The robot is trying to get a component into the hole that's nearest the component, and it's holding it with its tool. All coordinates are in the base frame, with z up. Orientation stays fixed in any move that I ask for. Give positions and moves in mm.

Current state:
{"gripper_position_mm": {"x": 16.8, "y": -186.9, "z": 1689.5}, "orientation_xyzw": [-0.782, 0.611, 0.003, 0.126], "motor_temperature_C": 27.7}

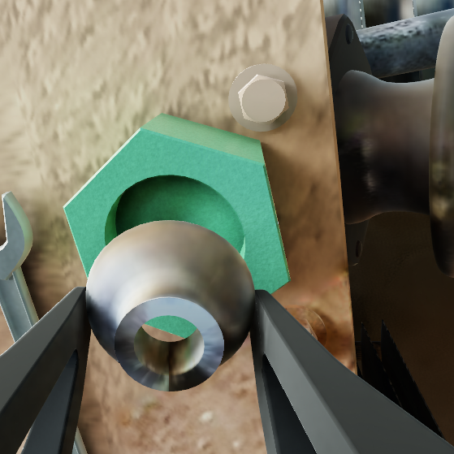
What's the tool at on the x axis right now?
16.8 mm
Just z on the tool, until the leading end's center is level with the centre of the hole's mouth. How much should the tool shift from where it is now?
{"x": 0.0, "y": 0.0, "z": -23.7}
